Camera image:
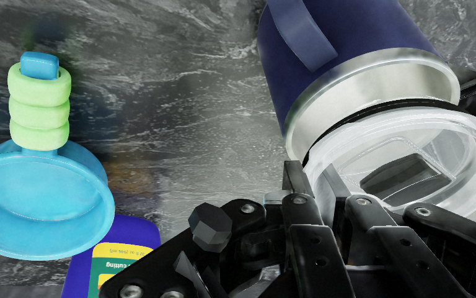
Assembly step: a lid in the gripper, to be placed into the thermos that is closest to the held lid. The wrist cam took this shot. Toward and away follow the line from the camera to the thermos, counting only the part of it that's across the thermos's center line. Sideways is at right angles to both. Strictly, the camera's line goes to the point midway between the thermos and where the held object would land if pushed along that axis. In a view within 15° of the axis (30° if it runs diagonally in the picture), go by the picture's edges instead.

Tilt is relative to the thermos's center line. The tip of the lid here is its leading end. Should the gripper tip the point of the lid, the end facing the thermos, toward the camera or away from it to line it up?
Toward the camera
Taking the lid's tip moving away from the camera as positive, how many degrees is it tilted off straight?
10°
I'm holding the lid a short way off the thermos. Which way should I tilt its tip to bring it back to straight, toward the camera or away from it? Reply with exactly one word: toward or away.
toward
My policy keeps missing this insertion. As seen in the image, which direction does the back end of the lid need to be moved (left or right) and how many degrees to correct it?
Right, 3 degrees
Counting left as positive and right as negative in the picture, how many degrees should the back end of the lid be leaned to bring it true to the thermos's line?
-3°
